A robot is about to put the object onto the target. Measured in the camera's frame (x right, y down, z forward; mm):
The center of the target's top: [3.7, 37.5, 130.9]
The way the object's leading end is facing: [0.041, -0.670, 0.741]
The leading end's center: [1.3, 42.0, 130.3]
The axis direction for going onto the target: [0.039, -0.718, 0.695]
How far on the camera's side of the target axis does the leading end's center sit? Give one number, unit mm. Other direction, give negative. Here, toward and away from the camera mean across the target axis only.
-2.7
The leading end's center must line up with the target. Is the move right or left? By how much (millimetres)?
2.3 mm right
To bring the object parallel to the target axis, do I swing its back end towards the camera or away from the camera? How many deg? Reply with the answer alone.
4° away
